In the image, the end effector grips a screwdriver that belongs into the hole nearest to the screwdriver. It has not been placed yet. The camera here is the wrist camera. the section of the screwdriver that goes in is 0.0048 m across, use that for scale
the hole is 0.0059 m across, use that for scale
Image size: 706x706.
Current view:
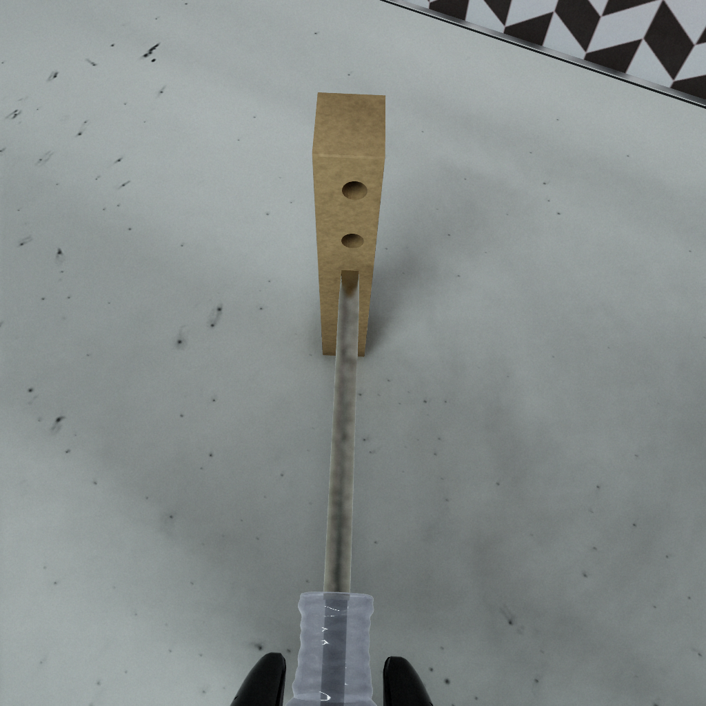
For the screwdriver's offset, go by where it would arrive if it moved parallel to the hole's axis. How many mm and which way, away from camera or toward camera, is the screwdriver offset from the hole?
4.6 mm toward the camera.
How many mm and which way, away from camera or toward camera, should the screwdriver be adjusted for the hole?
4.6 mm away from the camera.
